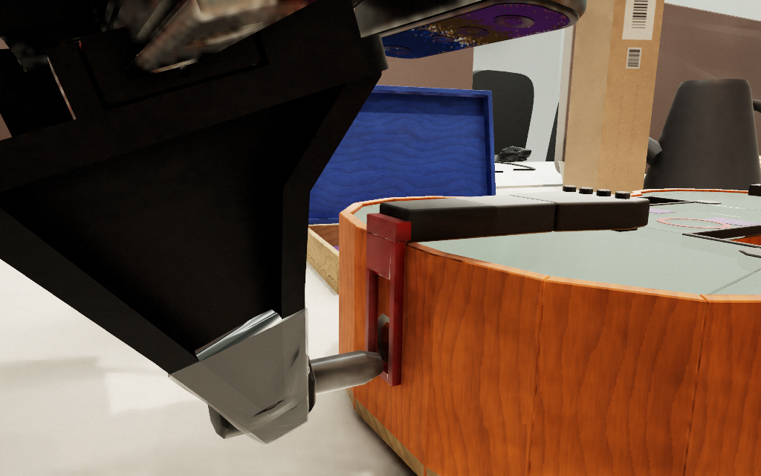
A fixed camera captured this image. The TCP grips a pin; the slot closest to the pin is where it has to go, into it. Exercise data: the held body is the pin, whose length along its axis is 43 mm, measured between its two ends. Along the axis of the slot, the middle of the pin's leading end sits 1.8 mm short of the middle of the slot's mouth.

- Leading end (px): (379, 363)
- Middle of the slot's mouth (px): (378, 320)
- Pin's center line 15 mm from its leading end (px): (327, 374)
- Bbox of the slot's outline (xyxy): [369, 271, 388, 370]
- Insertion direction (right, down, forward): [0.88, -0.08, 0.48]
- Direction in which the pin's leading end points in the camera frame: [0.87, -0.07, 0.49]
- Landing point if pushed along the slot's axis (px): (385, 362)
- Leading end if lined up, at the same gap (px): (372, 321)
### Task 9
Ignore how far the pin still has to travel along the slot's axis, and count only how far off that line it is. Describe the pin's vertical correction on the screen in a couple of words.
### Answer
Move it up
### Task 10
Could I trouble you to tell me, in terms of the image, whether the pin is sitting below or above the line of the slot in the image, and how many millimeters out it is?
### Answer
Below, 11.1 mm
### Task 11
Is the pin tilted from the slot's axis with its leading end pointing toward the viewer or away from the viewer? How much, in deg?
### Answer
Away, 1°
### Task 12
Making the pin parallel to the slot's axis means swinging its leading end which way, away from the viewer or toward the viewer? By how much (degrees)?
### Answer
Toward, 1°
